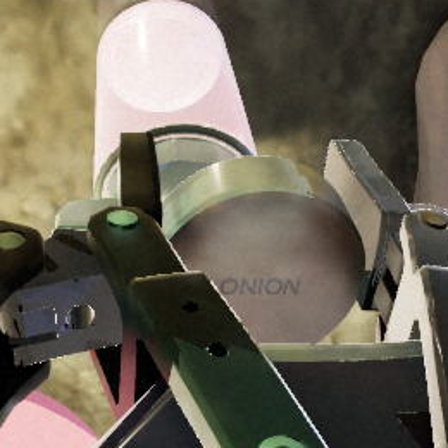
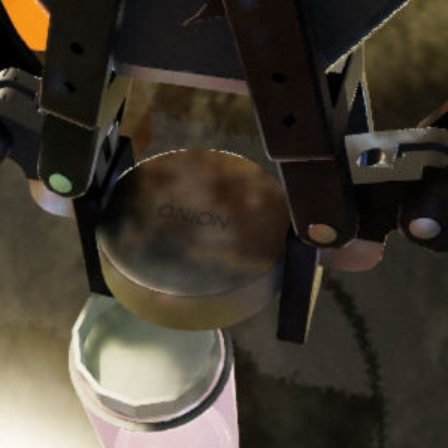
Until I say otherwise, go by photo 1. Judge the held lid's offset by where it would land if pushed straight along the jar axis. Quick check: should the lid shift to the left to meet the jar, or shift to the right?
It should shift to the left.
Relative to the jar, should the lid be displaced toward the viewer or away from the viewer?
Away from the viewer
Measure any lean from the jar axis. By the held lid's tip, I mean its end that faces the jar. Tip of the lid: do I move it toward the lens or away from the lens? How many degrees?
Toward the lens, 6°
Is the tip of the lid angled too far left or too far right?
Too far left
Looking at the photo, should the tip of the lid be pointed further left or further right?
It should be pointed further right.
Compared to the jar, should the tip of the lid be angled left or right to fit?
Right.
